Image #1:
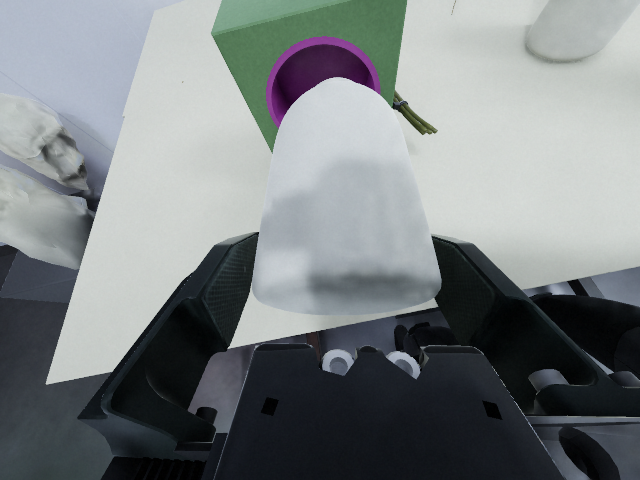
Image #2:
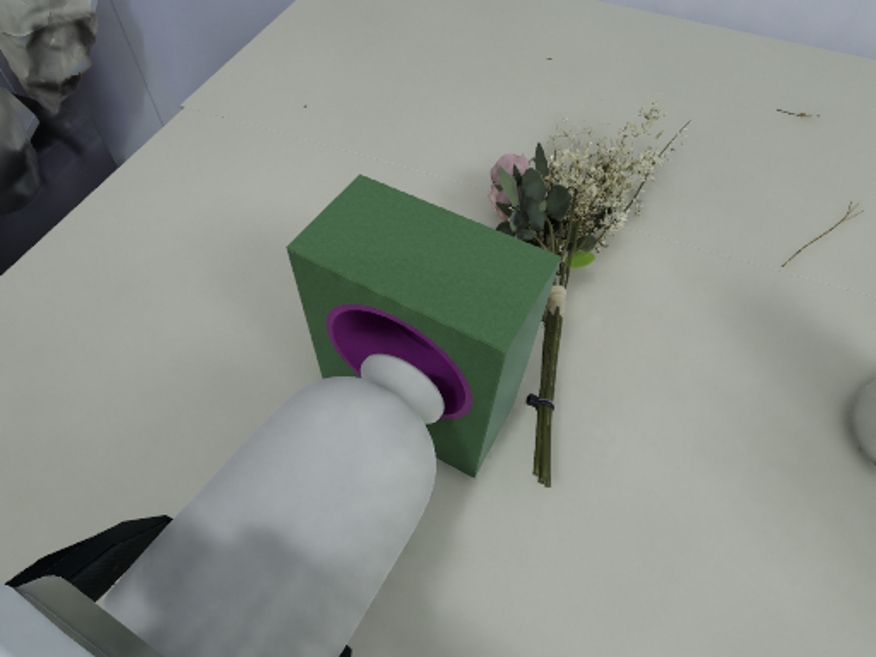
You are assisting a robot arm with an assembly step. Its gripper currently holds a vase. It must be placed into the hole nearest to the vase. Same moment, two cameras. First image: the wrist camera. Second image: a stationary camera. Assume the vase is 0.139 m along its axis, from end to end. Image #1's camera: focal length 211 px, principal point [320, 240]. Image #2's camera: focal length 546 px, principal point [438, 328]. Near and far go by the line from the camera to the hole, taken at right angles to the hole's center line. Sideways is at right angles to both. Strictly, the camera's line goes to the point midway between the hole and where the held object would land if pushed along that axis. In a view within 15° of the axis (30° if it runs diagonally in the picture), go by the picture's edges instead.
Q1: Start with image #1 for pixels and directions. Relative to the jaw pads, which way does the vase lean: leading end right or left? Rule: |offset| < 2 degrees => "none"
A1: none
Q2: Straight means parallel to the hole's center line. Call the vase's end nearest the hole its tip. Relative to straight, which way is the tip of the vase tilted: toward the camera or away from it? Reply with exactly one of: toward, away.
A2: away
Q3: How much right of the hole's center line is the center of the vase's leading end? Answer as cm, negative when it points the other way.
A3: 0.9
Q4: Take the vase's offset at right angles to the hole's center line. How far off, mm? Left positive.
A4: -9 mm
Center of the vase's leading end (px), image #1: [335, 112]
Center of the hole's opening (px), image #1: [323, 106]
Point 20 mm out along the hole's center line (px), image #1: [323, 124]
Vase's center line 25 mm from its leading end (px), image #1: [336, 134]
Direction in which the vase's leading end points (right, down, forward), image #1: [0.01, -0.88, 0.47]
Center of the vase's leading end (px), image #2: [402, 388]
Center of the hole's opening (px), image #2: [396, 365]
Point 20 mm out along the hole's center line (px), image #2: [374, 396]
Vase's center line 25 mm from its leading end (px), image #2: [374, 426]
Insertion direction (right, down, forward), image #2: [0.49, -0.70, 0.52]
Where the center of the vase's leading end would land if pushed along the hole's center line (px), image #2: [412, 374]
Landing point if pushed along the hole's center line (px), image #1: [335, 104]
